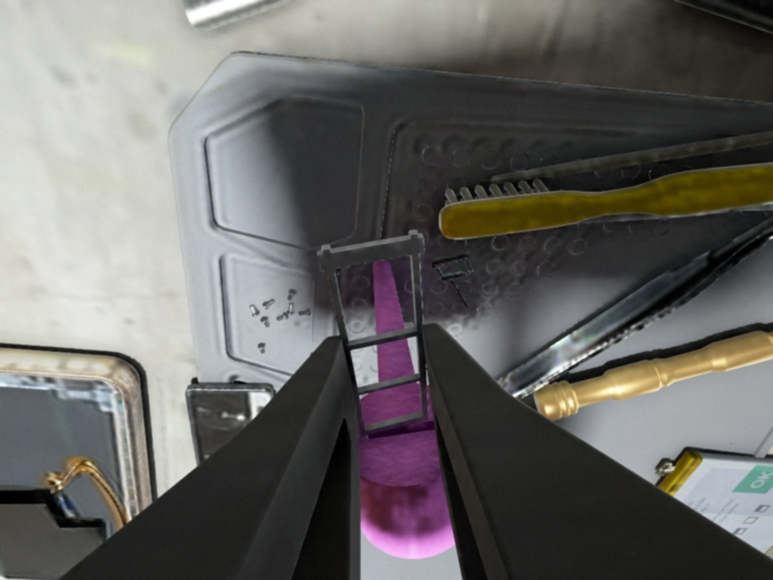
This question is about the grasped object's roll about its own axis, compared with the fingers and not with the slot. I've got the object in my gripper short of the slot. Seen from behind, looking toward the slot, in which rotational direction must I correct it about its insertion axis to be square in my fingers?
Clockwise
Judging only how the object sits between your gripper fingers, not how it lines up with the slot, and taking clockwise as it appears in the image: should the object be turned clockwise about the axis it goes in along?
Yes
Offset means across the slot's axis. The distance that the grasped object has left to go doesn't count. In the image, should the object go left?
No
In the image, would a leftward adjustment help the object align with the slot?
No
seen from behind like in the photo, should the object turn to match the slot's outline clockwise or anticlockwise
clockwise
